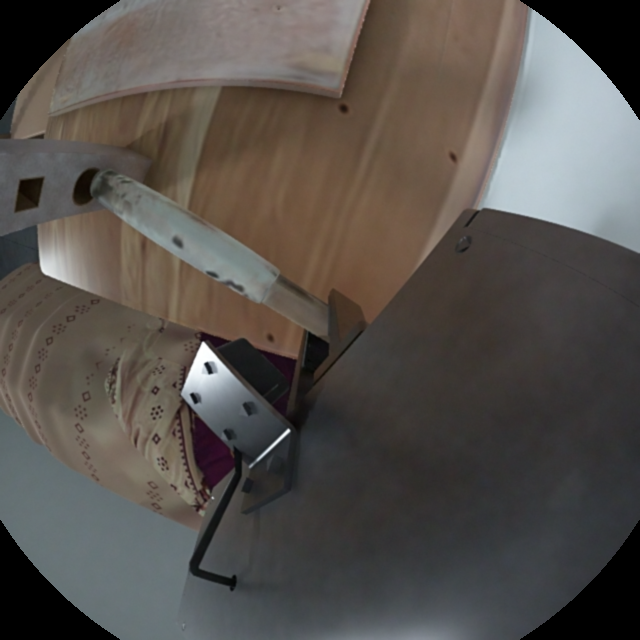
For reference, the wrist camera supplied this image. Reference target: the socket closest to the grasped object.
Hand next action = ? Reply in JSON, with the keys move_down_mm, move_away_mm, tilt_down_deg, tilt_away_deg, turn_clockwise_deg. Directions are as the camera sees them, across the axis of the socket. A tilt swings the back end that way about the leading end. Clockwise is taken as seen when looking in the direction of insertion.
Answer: {"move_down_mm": 7.5, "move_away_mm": -5.6, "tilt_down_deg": -2, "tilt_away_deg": 1, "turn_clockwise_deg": 0}

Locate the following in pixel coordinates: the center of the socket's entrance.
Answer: [87, 186]

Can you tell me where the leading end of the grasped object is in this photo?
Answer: [100, 181]

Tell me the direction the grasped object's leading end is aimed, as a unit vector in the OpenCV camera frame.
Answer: [-0.82, -0.51, -0.24]

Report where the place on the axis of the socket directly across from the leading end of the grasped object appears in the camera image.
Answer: [91, 189]

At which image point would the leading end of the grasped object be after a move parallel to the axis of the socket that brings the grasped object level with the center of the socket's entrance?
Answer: [96, 179]
